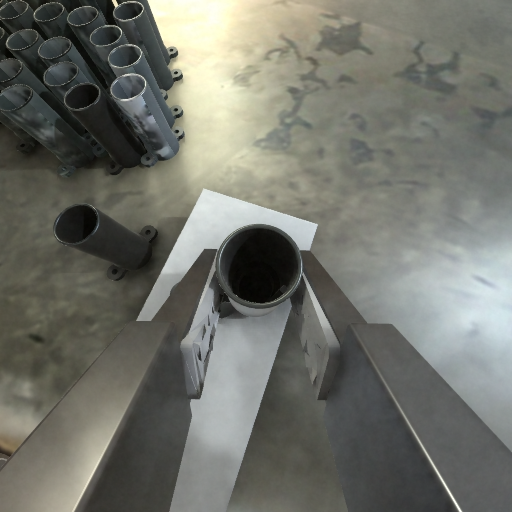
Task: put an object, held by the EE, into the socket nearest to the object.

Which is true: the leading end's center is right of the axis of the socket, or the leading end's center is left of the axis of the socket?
right
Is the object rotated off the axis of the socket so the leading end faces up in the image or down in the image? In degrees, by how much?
0 deg
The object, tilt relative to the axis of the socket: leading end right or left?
left
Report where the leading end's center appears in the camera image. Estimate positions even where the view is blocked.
[255, 289]
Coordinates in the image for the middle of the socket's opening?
[217, 290]
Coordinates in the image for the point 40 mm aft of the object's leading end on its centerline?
[258, 267]
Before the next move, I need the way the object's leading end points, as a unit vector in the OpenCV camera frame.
[-0.03, 0.29, 0.96]
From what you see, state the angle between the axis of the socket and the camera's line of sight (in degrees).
15 deg
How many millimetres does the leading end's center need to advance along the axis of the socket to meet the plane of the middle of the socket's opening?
Hard to tell from nearly end-on: roughly 1 to 12 mm. A side view would settle it.
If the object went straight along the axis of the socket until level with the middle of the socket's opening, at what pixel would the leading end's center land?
[255, 290]
